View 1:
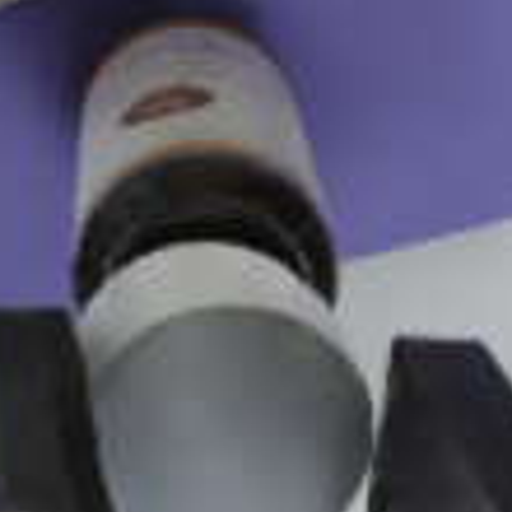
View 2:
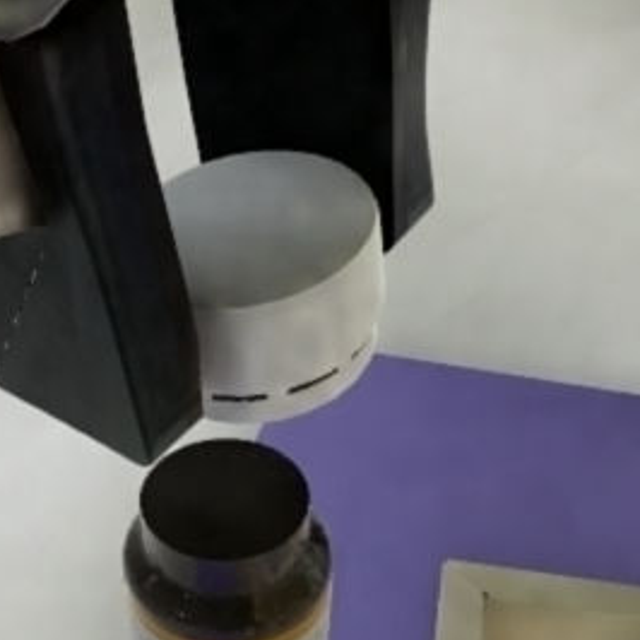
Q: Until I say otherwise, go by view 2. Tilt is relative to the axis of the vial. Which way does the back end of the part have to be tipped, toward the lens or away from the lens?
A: Away from the lens
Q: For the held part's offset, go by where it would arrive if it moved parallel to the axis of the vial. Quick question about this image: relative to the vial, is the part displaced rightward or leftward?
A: It's displaced rightward.
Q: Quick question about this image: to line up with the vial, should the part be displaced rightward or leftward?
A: It should be displaced leftward.
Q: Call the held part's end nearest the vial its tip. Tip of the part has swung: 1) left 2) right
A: 2
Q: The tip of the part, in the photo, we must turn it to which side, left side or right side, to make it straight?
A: left
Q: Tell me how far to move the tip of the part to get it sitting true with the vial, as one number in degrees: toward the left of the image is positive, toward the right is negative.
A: 5°
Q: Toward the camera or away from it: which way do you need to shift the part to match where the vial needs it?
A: Away
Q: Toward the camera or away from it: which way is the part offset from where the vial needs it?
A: Toward
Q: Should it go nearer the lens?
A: No
